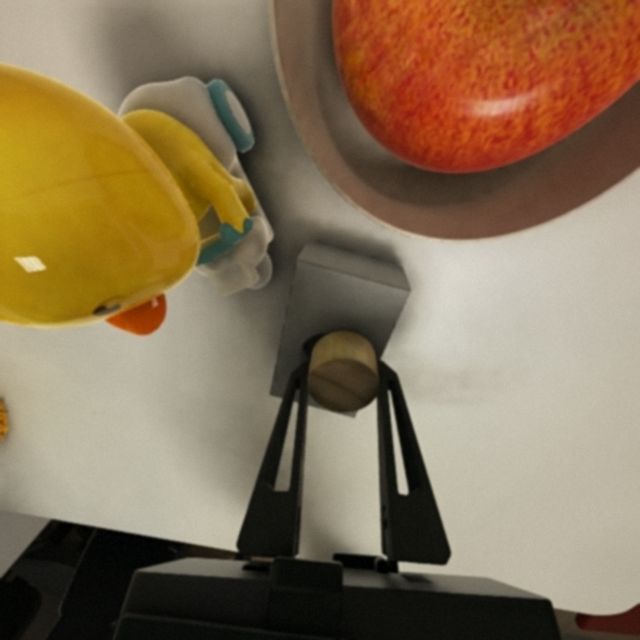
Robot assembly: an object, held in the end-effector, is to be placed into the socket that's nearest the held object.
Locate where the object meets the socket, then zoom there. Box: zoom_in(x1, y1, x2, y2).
zoom_in(280, 270, 450, 440)
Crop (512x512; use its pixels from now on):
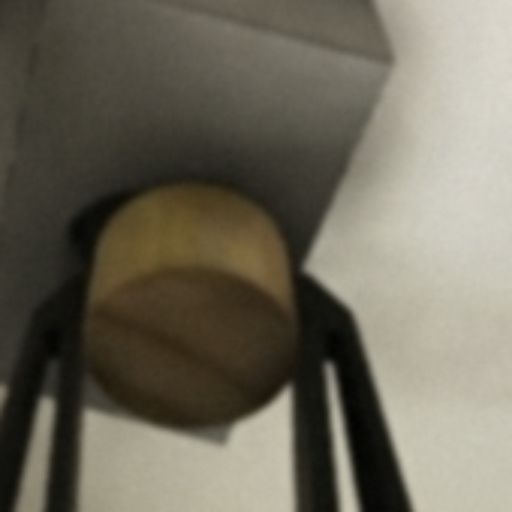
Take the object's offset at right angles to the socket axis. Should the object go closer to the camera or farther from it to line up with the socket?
Farther
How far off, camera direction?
6.8 mm too close to the camera.
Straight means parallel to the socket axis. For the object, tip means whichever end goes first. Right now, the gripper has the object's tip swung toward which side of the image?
Left
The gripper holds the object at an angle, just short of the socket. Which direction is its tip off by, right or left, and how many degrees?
Left, 3 degrees
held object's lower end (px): (190, 263)
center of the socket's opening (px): (151, 272)
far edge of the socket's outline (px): (142, 345)
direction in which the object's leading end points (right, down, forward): [0.07, -0.50, 0.87]
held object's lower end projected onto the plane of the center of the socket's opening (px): (192, 246)
